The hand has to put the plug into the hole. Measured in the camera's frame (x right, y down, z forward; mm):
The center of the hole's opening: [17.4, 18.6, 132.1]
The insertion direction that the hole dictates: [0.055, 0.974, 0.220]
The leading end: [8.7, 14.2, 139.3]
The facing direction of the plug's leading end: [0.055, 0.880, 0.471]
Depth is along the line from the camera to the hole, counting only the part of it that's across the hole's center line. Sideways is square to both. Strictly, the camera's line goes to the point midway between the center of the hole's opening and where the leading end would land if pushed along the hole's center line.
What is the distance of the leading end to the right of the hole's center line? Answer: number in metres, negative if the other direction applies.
-0.0091
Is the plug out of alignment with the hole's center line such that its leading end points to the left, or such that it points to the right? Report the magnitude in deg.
1° left
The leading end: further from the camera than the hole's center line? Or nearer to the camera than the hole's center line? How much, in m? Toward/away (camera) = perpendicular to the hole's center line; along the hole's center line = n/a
0.0073 m further
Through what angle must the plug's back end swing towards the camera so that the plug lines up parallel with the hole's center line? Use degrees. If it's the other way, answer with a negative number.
-15
